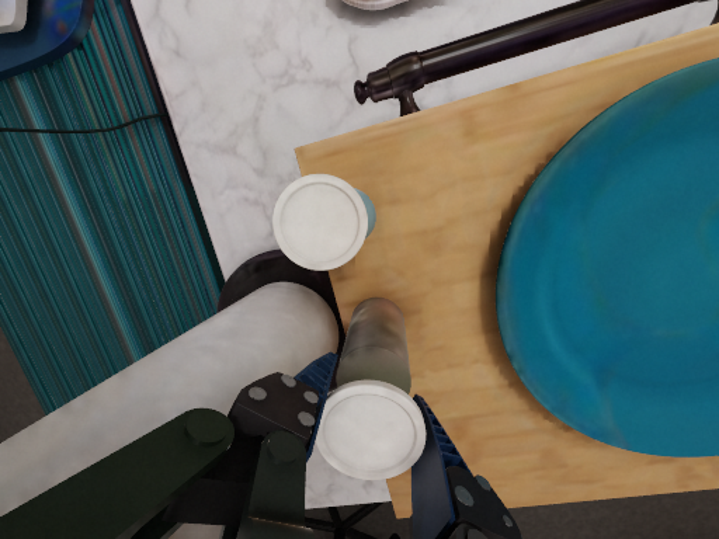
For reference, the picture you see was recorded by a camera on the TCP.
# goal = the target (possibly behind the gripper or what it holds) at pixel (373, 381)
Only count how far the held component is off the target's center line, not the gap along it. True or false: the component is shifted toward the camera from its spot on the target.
True
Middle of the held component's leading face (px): x=369, y=426
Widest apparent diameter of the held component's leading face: 108 px
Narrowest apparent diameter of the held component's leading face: 90 px
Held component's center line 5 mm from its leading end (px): x=369, y=435
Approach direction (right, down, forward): [0.10, -0.23, 0.97]
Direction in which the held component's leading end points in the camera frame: [0.09, -0.22, 0.97]
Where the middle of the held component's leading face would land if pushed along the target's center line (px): x=374, y=375
